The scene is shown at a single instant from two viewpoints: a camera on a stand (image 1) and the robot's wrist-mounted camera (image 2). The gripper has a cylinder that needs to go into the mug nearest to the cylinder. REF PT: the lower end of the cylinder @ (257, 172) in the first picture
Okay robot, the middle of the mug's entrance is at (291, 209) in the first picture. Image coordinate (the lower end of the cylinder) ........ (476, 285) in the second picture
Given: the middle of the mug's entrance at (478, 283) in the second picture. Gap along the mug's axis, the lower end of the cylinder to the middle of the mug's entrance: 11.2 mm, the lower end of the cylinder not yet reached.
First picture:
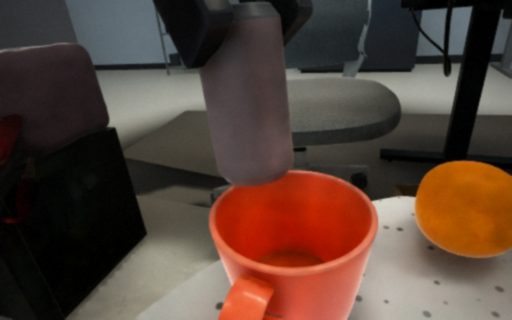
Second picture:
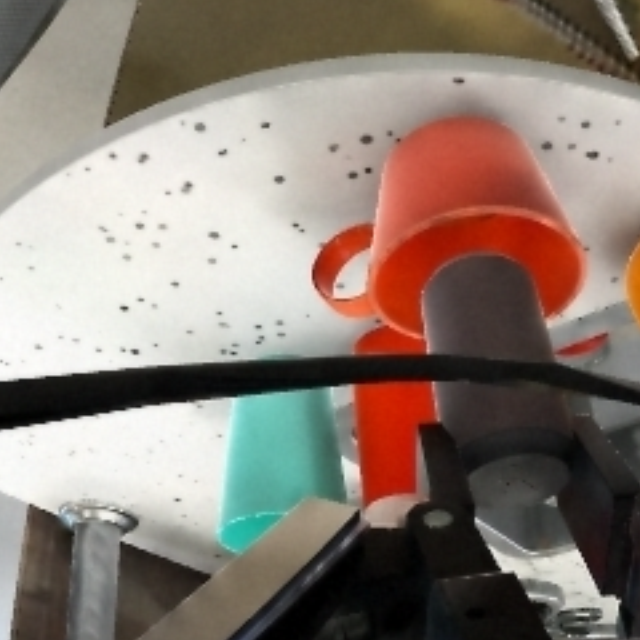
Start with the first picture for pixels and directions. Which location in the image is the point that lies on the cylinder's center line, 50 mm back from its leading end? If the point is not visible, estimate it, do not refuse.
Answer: (235, 24)

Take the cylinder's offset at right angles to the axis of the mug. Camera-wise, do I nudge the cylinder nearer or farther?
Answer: nearer

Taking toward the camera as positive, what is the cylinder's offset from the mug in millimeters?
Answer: -8.4 mm

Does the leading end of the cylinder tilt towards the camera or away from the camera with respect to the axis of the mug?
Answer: towards

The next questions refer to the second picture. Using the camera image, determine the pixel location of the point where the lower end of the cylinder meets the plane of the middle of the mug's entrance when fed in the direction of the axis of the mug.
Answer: (470, 249)

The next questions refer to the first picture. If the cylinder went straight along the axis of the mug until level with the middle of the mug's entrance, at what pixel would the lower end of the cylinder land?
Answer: (259, 198)

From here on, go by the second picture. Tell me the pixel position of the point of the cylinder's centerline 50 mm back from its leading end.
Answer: (511, 465)

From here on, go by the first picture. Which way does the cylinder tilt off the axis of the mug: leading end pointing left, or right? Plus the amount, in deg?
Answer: right, 3°

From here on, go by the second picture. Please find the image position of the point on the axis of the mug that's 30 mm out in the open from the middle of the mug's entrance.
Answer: (494, 382)

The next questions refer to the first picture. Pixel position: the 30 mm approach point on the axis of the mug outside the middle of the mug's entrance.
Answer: (288, 130)

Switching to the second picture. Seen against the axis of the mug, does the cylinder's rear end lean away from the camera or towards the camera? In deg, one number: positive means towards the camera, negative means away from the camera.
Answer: +5

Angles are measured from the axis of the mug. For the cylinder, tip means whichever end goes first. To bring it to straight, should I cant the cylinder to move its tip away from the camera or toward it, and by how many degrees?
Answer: Tip toward the camera, 5°
